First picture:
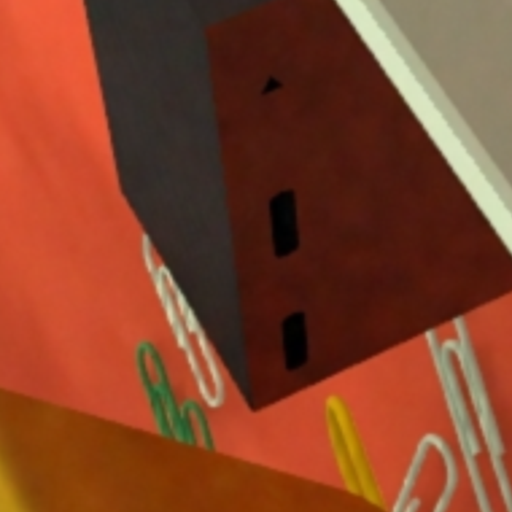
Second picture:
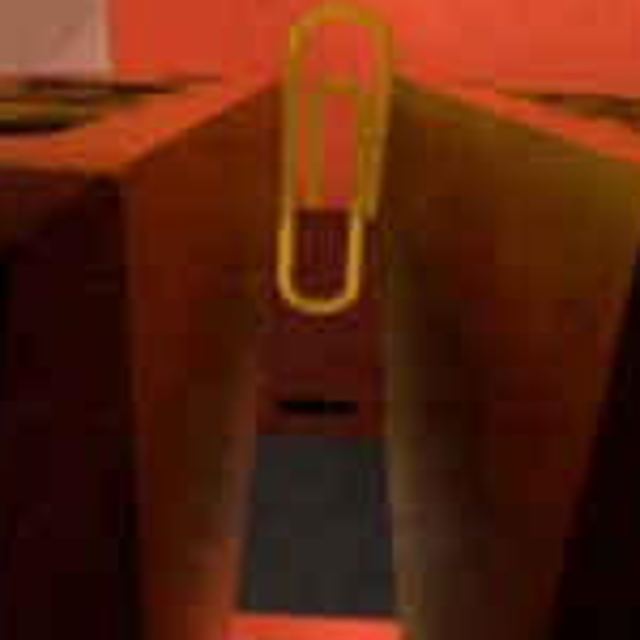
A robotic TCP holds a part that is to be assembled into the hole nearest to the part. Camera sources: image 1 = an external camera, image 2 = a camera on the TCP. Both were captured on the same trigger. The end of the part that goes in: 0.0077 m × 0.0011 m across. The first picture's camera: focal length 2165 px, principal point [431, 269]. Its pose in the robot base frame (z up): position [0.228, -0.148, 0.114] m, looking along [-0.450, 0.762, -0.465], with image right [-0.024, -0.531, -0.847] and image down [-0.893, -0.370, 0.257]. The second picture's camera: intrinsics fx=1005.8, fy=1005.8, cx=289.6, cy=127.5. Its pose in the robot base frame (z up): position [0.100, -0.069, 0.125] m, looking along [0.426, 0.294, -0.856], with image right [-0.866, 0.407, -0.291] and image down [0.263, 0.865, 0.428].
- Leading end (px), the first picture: [330, 401]
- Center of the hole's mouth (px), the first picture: [284, 224]
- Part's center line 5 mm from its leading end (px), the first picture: [351, 456]
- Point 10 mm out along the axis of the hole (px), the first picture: [342, 315]
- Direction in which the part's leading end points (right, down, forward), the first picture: [-0.33, -0.79, 0.52]
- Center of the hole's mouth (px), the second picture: [315, 406]
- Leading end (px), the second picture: [317, 310]
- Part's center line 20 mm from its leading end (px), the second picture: [325, 152]
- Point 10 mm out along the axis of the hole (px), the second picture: [317, 334]
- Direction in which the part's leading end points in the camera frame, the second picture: [-0.02, 0.80, 0.60]
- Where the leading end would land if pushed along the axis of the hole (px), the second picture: [314, 436]
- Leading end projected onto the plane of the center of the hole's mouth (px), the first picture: [234, 246]

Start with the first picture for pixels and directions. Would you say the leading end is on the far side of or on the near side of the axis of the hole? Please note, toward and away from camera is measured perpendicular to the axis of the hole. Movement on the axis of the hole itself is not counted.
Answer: Near side

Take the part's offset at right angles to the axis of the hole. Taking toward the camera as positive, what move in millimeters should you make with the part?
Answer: -1.1 mm

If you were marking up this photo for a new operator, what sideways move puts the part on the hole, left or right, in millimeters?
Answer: Right, 4.3 mm

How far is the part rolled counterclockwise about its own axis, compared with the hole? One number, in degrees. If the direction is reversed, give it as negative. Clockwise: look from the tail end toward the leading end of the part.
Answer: -1
